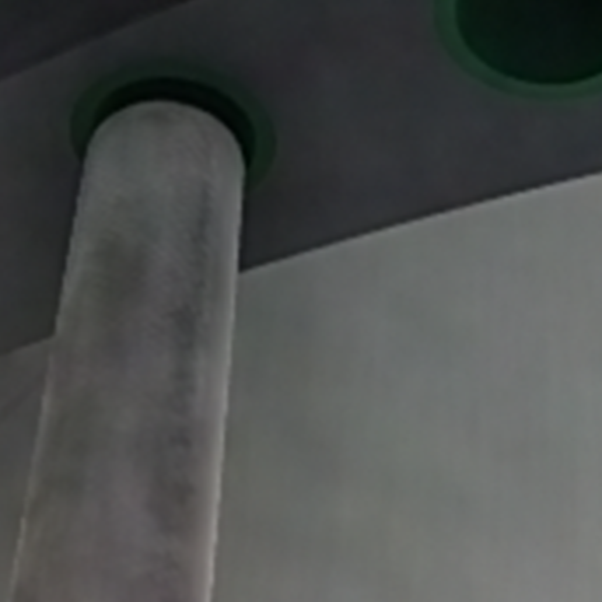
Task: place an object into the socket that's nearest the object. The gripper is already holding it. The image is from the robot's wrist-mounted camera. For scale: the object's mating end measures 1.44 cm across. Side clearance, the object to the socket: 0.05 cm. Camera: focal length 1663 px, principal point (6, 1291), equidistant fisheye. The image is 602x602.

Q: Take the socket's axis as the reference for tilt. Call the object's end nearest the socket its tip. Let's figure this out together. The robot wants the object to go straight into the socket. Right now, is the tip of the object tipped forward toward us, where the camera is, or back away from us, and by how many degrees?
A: Back away from us, 5 degrees.
